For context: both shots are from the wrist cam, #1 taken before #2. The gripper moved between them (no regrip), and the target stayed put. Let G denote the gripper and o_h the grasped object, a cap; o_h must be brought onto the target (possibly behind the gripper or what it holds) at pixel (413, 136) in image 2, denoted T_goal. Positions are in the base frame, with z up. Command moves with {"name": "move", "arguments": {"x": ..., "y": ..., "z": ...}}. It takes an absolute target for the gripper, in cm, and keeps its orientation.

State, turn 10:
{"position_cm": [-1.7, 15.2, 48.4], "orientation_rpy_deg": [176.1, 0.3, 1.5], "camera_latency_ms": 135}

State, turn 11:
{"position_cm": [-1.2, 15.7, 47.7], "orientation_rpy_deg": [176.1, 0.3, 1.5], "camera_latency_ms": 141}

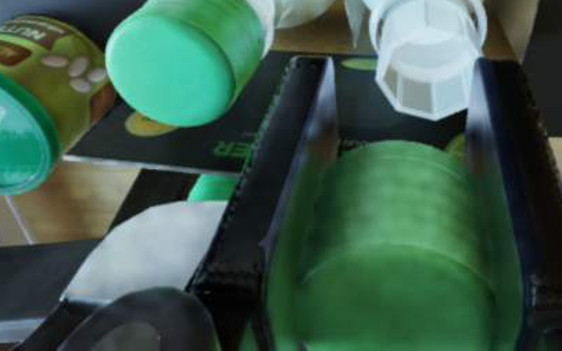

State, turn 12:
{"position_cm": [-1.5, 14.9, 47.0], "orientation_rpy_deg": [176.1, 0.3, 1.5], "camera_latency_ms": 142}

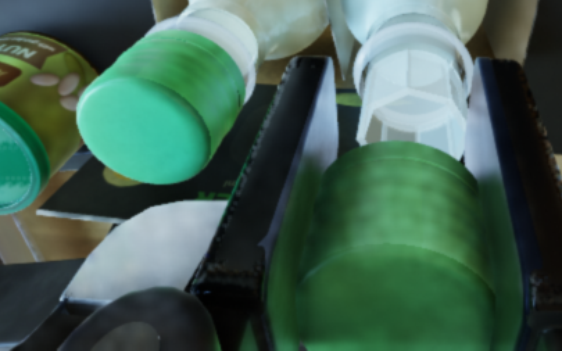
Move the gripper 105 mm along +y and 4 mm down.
{"name": "move", "arguments": {"x": -1.5, "y": 25.4, "z": 46.6}}

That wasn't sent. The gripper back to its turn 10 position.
{"name": "move", "arguments": {"x": -1.7, "y": 15.2, "z": 48.4}}
